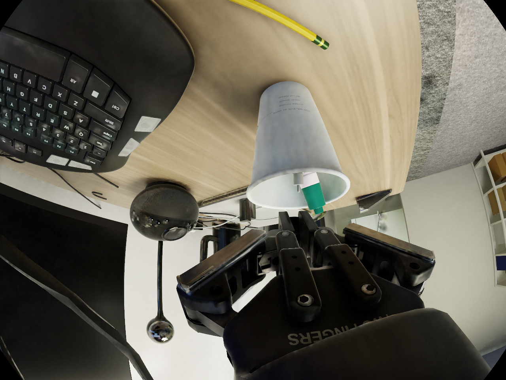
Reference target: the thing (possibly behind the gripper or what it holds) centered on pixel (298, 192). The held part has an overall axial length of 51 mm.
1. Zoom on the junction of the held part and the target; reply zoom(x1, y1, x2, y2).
zoom(250, 170, 350, 270)
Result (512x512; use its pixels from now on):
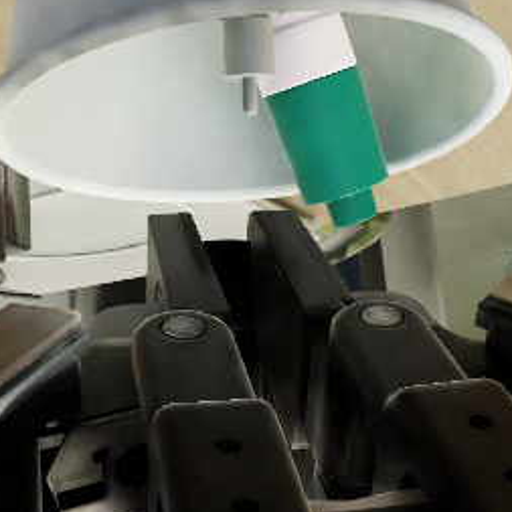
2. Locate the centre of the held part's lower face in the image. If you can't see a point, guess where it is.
(216, 247)
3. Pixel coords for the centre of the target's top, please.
(251, 115)
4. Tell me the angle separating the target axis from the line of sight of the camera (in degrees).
70
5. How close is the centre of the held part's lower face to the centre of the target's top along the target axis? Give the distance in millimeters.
23.0 mm
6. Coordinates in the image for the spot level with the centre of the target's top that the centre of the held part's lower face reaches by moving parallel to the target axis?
(203, 113)
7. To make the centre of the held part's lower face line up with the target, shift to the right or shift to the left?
right
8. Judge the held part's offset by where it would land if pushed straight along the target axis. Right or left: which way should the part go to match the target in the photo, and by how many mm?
Right, 8.0 mm
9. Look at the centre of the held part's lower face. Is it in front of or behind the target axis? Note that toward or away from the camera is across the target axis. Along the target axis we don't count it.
in front
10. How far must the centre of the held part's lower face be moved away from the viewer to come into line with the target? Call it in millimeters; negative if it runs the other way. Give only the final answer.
3.2
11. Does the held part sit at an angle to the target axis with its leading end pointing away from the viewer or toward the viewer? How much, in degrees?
2° toward
